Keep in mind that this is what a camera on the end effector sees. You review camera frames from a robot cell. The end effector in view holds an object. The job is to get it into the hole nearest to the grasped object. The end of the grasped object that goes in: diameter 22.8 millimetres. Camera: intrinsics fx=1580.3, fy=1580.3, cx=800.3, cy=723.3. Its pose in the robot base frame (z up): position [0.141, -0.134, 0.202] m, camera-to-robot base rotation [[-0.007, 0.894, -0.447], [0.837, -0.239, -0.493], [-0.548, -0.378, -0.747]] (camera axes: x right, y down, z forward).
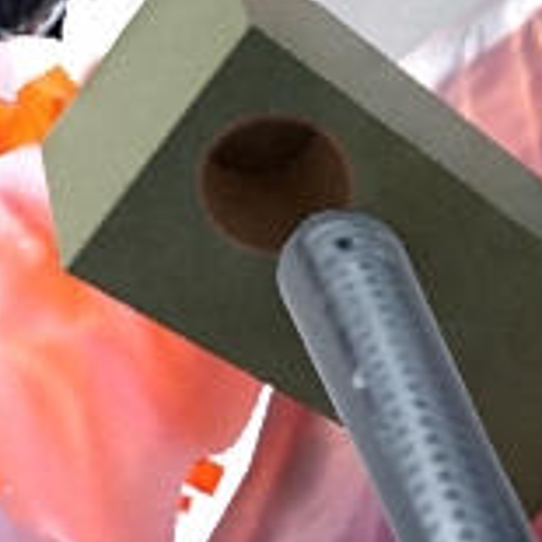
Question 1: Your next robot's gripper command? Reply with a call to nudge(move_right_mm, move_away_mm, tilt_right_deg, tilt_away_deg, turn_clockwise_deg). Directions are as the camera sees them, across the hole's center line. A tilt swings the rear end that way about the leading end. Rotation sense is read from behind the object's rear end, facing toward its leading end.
nudge(-5.2, -12.2, 0, 1, 0)
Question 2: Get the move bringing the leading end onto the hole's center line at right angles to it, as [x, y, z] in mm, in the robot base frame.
[-0.7, 1.4, 13.2]
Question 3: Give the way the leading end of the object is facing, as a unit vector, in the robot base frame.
[-0.88, -0.47, -0.01]
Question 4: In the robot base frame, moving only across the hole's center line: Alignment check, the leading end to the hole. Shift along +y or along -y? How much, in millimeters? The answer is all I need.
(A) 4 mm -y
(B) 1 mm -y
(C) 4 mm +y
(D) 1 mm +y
D
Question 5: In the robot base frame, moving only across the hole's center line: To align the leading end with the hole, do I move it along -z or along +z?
+z
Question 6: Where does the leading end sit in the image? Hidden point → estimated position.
[332, 246]
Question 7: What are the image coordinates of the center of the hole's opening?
[277, 186]
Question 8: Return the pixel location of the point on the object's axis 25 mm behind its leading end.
[360, 315]
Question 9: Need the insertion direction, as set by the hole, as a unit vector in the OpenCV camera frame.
[-0.38, -0.68, 0.62]
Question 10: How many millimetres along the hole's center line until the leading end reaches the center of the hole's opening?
3 mm
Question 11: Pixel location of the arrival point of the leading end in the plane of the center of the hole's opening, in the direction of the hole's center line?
[328, 237]
